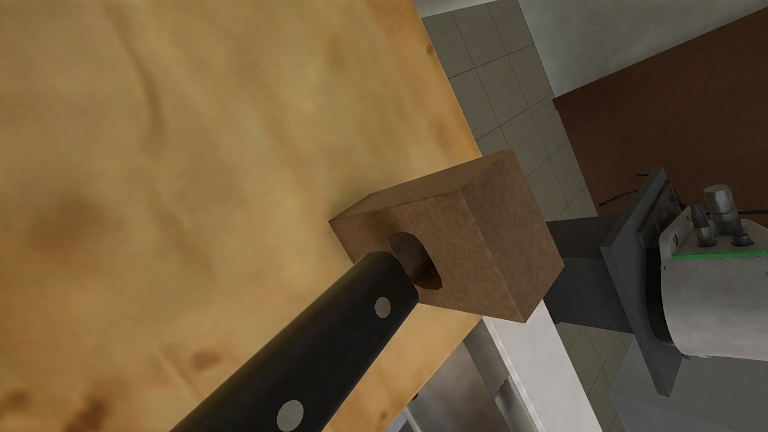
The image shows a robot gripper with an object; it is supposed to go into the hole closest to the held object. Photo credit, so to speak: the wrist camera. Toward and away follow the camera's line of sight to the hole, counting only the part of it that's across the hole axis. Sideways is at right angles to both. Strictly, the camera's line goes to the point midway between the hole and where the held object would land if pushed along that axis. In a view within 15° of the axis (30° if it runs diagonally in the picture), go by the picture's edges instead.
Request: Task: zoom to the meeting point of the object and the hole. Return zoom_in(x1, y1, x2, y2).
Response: zoom_in(170, 102, 500, 432)
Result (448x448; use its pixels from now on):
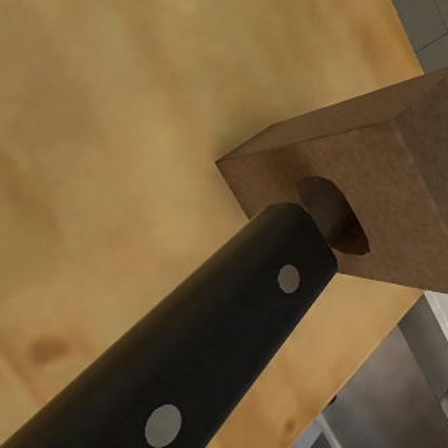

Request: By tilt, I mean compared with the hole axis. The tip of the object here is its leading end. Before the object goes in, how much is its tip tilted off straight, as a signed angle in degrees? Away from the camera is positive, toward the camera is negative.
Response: +12.3°

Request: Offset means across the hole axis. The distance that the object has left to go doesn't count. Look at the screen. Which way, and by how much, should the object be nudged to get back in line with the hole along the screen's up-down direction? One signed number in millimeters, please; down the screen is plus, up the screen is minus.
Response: +1 mm

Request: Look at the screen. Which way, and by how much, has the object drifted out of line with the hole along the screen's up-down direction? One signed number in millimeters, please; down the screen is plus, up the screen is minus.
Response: -1 mm

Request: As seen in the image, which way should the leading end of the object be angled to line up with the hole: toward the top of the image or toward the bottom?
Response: bottom

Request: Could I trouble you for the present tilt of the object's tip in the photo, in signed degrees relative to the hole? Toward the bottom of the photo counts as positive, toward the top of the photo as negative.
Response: -5.4°

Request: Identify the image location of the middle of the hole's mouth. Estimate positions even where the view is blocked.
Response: [331, 216]

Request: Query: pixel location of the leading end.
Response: [299, 239]

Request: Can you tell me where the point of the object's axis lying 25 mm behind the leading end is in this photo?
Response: [245, 298]

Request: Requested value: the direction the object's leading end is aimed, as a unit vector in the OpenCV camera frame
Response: [0.55, -0.47, 0.69]

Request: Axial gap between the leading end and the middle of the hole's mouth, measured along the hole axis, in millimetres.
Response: 12 mm

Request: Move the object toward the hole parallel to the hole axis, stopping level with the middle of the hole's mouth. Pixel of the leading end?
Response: [326, 215]

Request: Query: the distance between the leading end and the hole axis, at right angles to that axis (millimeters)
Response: 2
